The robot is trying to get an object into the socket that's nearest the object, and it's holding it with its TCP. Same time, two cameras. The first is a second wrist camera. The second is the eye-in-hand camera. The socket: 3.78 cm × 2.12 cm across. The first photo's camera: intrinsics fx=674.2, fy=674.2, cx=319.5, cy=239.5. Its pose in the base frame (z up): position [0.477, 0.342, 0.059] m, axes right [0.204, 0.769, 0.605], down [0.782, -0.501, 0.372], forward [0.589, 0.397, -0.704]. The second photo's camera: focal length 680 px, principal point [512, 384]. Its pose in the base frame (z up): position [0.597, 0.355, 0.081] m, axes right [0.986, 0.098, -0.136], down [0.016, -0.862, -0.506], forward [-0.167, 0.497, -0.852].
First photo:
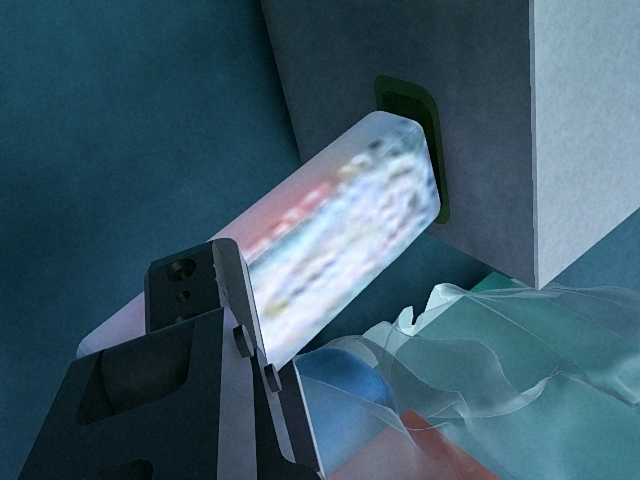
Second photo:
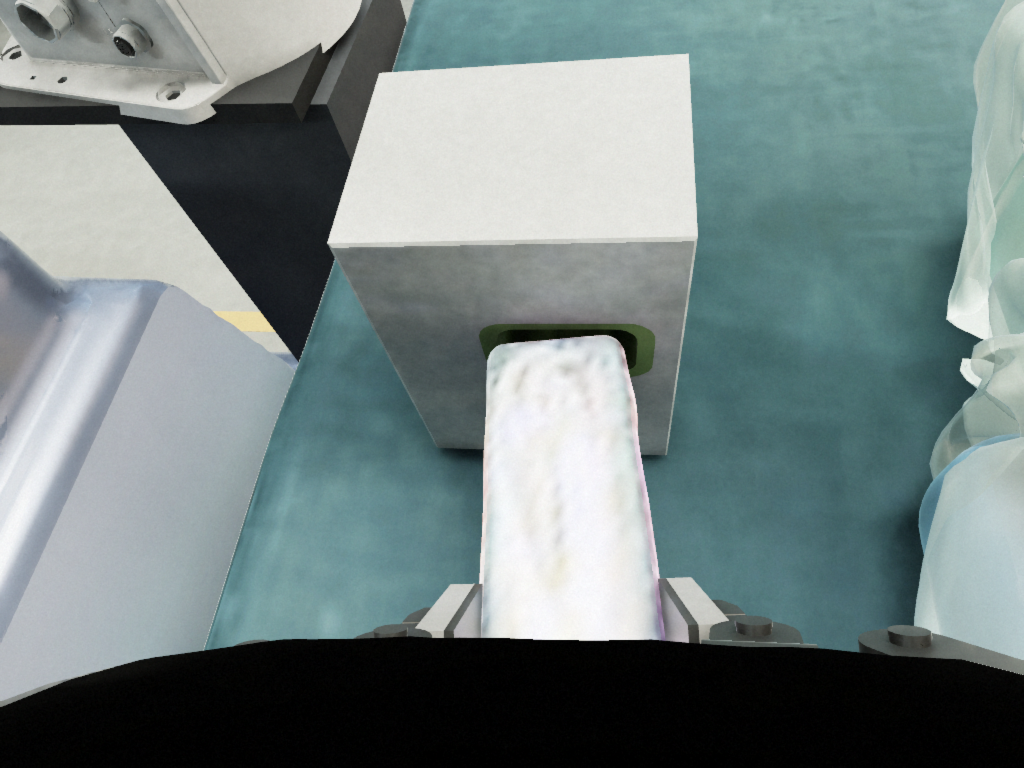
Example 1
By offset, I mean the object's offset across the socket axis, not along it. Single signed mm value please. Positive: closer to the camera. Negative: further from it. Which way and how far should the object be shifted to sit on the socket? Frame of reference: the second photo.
-5.4

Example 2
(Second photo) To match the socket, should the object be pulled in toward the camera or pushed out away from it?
Pushed out

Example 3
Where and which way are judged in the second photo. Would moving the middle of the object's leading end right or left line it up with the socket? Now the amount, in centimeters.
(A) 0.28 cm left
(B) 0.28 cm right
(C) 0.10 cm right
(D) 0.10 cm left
B

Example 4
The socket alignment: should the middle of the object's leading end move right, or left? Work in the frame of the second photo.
right

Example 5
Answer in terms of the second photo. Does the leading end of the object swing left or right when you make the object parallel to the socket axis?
right

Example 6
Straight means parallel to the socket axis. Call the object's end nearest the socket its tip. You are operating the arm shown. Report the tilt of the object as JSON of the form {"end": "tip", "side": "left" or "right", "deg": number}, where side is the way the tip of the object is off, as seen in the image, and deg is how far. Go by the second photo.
{"end": "tip", "side": "left", "deg": 6}

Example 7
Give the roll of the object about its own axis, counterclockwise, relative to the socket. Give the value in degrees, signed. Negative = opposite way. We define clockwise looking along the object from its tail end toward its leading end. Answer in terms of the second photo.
-1

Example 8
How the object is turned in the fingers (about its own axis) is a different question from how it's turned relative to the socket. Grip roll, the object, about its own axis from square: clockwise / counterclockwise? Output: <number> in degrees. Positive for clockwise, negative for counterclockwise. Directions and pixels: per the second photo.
-1

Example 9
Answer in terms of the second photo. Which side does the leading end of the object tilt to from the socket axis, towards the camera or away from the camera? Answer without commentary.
away

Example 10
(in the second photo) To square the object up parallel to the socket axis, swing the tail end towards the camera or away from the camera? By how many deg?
away, 5 deg
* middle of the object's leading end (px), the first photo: [413, 158]
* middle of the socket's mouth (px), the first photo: [412, 152]
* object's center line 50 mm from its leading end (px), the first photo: [289, 268]
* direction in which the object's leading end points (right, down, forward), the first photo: [0.70, -0.61, 0.37]
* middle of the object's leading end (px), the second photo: [556, 354]
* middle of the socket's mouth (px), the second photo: [567, 351]
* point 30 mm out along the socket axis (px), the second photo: [560, 451]
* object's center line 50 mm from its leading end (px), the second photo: [567, 533]
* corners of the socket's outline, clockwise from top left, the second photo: [493, 329], [638, 329], [636, 372], [504, 370]
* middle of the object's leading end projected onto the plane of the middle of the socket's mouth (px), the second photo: [557, 340]
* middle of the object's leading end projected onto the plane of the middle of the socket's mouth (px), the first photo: [425, 151]
